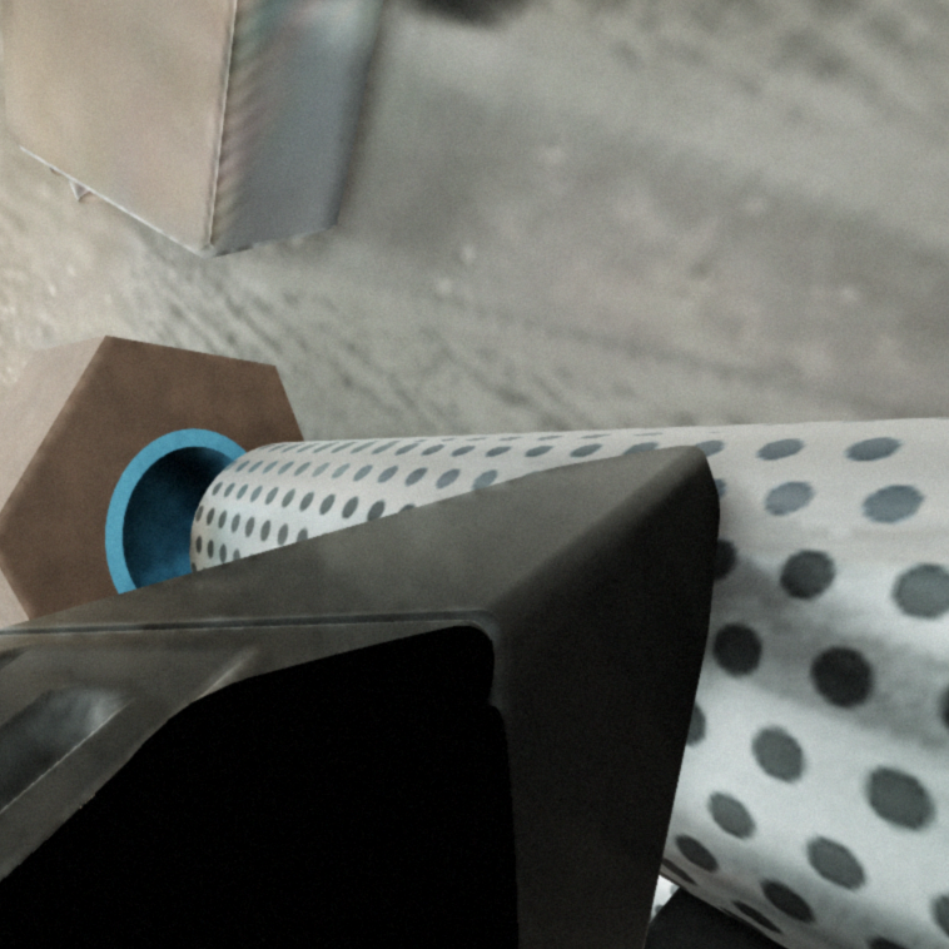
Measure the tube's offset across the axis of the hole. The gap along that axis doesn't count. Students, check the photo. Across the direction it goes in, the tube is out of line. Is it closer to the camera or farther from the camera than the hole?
Closer
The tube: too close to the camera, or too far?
Too close
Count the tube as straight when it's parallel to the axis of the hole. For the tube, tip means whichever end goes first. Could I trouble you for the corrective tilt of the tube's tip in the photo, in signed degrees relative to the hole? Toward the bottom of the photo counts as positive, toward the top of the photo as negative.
+4°
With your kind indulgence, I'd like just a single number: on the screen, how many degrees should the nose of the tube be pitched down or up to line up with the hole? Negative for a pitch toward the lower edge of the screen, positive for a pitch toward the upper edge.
-4°
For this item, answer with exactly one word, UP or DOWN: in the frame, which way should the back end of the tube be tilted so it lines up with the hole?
UP
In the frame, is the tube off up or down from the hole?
down
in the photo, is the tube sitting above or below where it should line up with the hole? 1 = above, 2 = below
2
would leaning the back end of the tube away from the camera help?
yes
